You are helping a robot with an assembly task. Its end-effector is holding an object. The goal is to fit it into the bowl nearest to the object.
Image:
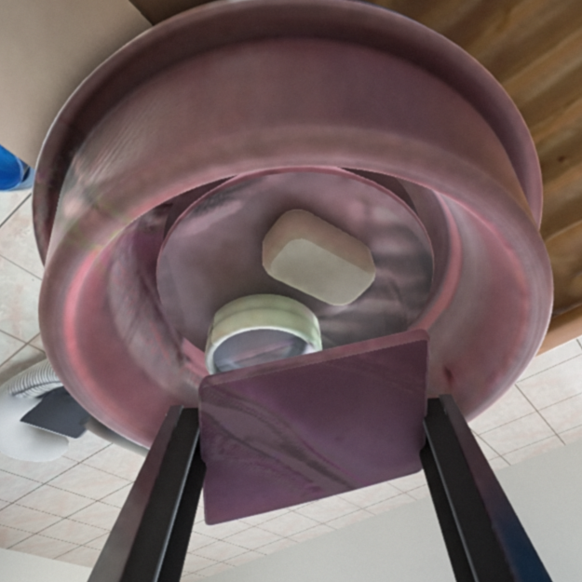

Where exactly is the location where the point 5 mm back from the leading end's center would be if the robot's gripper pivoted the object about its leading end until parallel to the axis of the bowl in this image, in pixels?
(307, 441)
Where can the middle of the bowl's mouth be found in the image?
(303, 367)
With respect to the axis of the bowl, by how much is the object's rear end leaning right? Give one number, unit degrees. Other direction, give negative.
-3
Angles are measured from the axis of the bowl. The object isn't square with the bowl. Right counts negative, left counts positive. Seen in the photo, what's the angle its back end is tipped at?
3°
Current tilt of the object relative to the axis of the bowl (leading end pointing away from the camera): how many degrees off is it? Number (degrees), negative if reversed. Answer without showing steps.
11
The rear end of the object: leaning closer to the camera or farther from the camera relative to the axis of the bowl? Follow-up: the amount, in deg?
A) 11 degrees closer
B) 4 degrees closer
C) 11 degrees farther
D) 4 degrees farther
A
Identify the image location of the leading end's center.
(306, 427)
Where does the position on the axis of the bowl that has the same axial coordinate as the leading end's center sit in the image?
(305, 393)
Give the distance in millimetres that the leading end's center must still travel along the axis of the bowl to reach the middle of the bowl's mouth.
10 mm
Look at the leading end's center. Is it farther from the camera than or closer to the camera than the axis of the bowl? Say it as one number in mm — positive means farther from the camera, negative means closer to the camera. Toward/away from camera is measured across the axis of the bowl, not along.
20
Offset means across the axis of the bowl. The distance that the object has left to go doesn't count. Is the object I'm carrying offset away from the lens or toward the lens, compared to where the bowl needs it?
It's offset away from the lens.
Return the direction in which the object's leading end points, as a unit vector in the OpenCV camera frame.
[-0.01, -0.45, 0.89]
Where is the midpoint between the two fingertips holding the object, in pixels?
(310, 401)
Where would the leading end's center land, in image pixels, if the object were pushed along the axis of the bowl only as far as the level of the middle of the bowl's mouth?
(304, 401)
